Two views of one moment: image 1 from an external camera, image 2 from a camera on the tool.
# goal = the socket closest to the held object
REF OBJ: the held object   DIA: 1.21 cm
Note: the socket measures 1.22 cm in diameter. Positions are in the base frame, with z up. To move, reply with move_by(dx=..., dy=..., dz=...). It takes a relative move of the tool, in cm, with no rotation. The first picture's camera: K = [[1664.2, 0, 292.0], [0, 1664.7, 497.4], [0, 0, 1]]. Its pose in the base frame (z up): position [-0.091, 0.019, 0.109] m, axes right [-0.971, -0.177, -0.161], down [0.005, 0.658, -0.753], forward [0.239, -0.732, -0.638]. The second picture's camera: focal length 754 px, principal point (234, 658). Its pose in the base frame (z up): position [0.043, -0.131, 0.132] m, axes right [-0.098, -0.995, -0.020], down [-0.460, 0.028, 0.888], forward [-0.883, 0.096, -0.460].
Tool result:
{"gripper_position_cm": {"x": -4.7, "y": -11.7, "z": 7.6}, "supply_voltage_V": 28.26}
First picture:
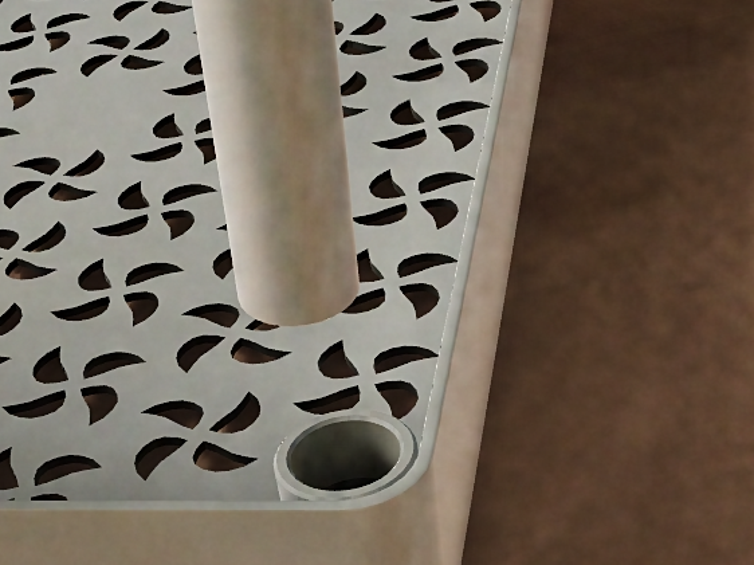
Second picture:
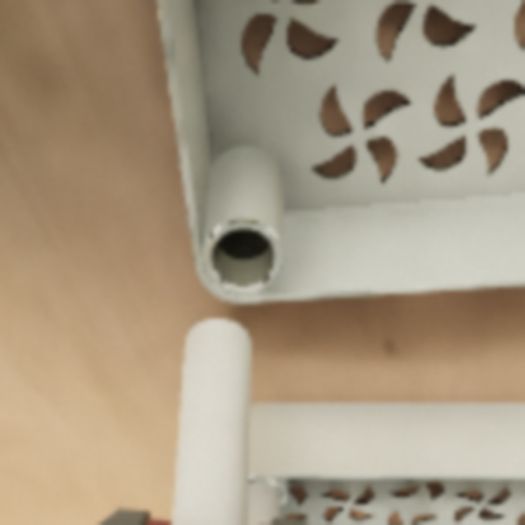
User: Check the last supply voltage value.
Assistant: 28.26 V
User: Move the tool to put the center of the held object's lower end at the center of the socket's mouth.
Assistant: move_by(dx=-0.1, dy=-0.4, dz=-2.4)
